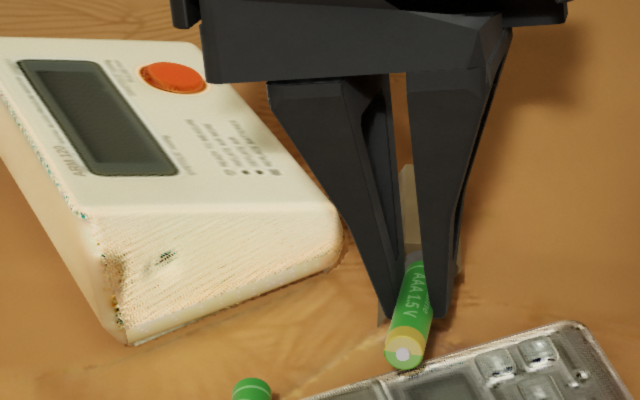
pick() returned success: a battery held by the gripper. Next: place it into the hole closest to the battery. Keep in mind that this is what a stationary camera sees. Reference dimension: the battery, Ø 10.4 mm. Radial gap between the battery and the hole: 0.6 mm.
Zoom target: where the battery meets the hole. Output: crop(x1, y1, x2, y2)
crop(320, 170, 540, 390)
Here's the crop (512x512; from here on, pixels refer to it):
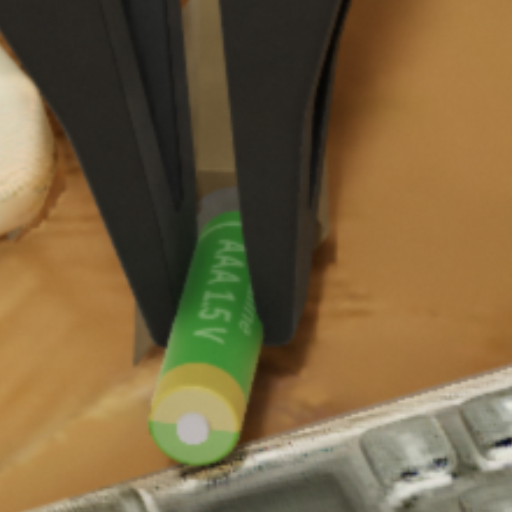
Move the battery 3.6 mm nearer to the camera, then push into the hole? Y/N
No. That move goes the wrong way. Tilt the battery's tail end 7° to the right and 10° further from the camera, pivoting on its leading end. Move the battery 3.6 mm further from the camera. Then push it straight in.
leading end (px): (240, 247)
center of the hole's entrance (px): (240, 232)
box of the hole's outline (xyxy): [193, 194, 288, 270]
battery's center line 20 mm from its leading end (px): (219, 326)
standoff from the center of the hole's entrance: 7.6 mm
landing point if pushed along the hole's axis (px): (239, 209)
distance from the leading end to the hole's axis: 3.6 mm
